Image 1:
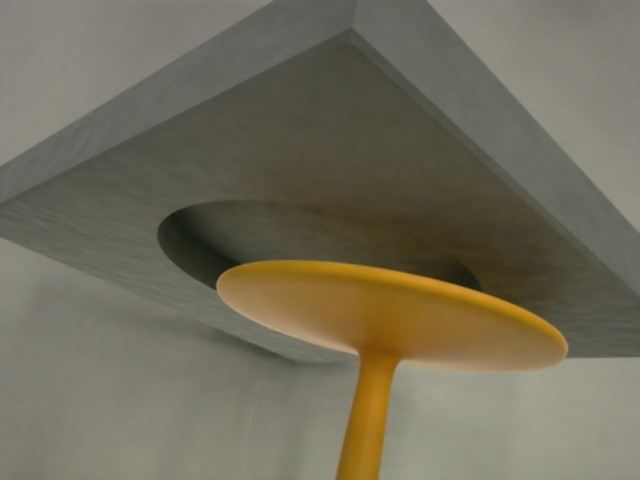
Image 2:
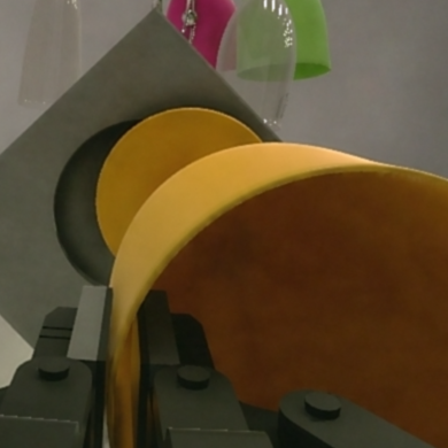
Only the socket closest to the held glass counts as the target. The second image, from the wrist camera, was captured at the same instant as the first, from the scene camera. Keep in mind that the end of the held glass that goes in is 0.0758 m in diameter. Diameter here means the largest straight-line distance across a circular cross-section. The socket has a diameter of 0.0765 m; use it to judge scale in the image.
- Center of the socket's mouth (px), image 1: (317, 278)
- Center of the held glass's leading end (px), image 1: (385, 319)
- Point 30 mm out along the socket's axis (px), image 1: (289, 404)
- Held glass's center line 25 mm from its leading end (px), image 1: (365, 435)
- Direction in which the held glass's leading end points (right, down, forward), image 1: [0.21, -0.92, 0.33]
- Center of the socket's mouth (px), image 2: (144, 210)
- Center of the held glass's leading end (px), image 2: (188, 200)
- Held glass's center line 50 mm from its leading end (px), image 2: (213, 231)
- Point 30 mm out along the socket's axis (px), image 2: (153, 222)
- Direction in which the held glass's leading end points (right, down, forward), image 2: [-0.03, -0.09, 1.00]
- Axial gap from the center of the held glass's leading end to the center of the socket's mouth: 8.5 mm
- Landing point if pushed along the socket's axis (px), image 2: (185, 197)
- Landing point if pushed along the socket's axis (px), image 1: (391, 284)
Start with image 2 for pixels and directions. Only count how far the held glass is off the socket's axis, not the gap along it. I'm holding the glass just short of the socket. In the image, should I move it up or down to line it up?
down
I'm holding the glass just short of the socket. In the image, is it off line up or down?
up
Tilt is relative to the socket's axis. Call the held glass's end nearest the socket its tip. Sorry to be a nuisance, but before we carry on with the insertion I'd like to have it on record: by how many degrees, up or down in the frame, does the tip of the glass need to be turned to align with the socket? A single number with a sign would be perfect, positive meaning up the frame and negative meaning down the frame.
-3.7°
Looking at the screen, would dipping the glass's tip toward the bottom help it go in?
Yes
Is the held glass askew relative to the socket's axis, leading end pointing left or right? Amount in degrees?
Right, 0.6 deg
